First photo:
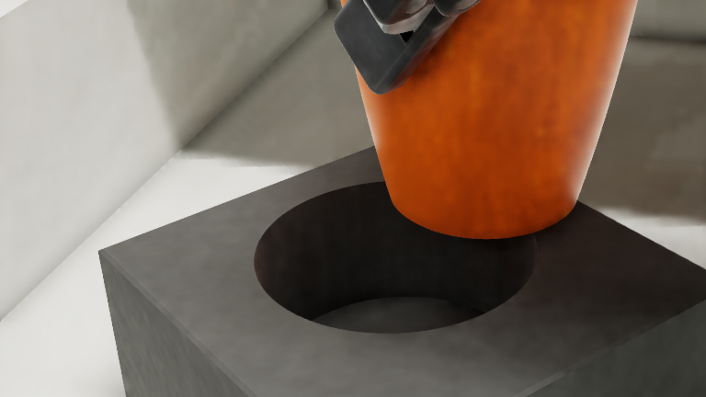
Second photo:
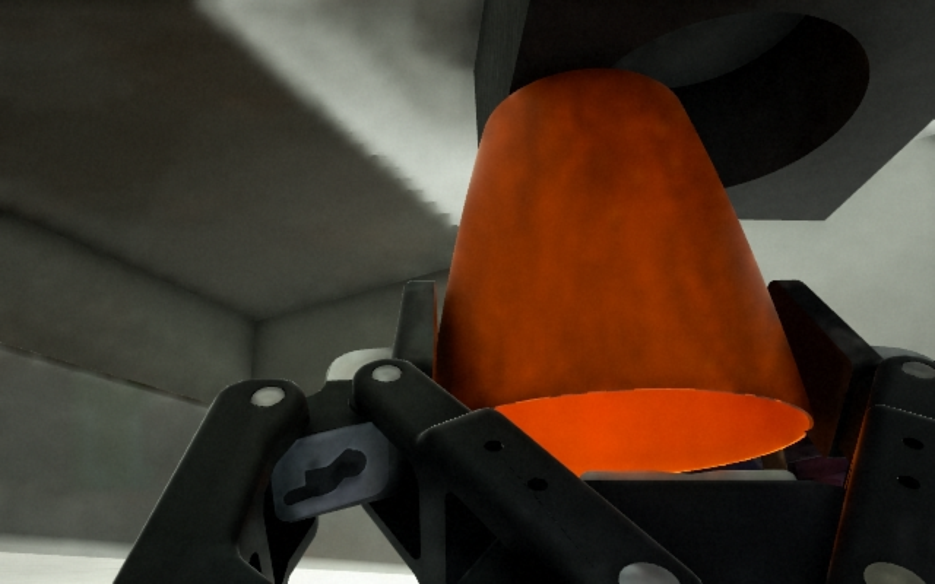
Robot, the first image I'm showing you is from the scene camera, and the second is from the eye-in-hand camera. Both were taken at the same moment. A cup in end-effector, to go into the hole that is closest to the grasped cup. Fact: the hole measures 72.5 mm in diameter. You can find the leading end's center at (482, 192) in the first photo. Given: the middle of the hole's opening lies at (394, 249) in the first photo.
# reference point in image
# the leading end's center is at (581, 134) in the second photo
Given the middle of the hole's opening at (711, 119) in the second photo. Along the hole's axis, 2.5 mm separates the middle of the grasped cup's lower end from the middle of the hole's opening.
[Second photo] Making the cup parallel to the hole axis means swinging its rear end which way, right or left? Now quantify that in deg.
1° right

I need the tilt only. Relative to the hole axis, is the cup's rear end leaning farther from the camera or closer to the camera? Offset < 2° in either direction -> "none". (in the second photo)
none
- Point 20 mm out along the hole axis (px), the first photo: (391, 181)
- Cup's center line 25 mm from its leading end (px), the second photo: (590, 219)
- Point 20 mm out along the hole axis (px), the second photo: (726, 186)
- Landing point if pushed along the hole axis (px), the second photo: (580, 126)
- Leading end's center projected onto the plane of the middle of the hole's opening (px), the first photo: (482, 200)

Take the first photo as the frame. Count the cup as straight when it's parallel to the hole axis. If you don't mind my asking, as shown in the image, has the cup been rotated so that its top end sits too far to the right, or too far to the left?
Its top end sits 2° too far to the right.

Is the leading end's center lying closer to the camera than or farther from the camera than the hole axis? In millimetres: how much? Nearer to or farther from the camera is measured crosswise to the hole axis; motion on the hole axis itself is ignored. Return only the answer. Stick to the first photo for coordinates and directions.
24 mm farther
